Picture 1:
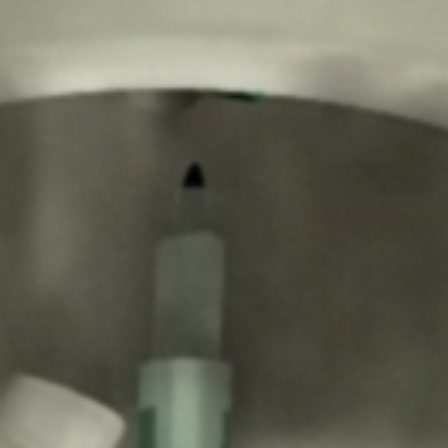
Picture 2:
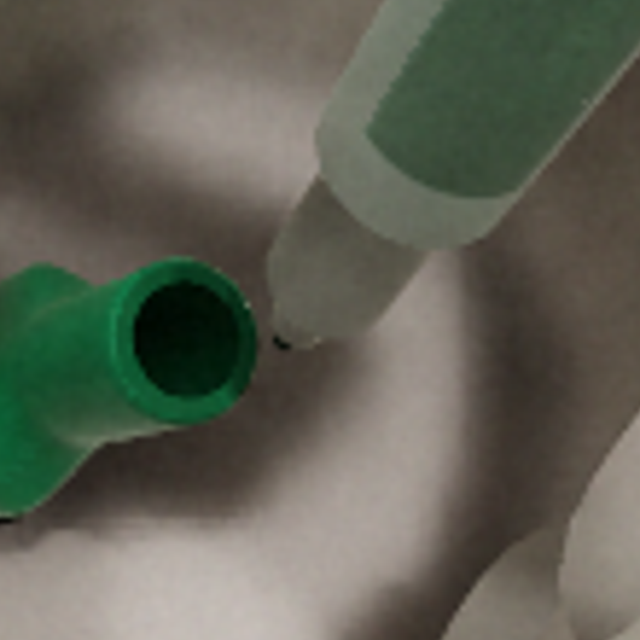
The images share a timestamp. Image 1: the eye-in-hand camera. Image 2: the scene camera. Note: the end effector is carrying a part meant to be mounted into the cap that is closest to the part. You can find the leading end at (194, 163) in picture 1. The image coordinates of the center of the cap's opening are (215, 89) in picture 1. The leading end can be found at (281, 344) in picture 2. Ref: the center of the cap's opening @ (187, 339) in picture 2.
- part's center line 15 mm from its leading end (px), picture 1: (188, 306)
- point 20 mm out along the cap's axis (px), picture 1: (162, 286)
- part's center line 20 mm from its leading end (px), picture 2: (403, 172)
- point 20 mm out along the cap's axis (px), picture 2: (350, 288)
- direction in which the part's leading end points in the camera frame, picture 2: [-0.26, 0.52, 0.82]
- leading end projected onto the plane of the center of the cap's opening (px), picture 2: (228, 358)
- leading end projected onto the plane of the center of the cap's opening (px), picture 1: (213, 92)
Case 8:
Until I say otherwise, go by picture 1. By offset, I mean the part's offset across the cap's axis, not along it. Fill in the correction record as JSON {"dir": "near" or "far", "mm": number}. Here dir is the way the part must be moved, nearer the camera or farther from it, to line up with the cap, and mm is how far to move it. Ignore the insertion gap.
{"dir": "near", "mm": 2.9}
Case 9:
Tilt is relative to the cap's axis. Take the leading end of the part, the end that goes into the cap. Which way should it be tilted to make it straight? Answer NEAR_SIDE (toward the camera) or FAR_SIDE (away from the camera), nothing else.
NEAR_SIDE
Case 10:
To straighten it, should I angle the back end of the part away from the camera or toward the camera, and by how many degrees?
Away from the camera, 13.9 degrees
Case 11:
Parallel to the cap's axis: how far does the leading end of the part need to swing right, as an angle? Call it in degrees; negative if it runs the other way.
13.0
